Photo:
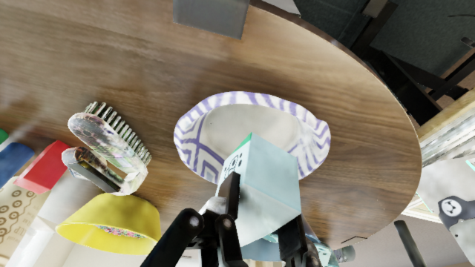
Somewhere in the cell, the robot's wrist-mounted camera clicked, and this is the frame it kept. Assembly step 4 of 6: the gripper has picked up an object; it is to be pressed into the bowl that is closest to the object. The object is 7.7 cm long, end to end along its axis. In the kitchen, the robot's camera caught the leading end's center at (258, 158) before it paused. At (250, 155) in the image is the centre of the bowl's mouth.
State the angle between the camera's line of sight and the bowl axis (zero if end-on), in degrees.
52

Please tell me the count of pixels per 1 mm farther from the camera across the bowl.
0.6

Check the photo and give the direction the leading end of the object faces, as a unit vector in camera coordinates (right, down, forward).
[0.16, -0.67, 0.73]

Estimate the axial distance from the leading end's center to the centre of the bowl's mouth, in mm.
5

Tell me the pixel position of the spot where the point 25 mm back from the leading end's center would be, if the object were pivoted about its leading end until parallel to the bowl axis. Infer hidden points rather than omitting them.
(259, 181)

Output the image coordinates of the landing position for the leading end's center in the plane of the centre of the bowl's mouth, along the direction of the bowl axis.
(258, 154)

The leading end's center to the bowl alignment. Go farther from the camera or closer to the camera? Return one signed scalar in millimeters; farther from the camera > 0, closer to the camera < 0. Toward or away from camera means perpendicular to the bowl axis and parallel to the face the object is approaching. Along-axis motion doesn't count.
1

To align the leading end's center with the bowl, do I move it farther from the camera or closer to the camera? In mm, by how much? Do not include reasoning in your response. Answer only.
1 mm farther

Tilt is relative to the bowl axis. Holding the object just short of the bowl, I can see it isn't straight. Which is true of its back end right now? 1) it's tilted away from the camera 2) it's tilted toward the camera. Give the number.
2

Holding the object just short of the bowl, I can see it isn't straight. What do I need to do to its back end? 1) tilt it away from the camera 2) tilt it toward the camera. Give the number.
1

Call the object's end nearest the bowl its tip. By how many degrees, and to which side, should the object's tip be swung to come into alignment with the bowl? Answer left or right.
5 degrees, left

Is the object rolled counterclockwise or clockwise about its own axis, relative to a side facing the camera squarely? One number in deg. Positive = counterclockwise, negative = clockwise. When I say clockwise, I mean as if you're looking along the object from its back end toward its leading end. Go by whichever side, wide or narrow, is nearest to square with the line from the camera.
-30
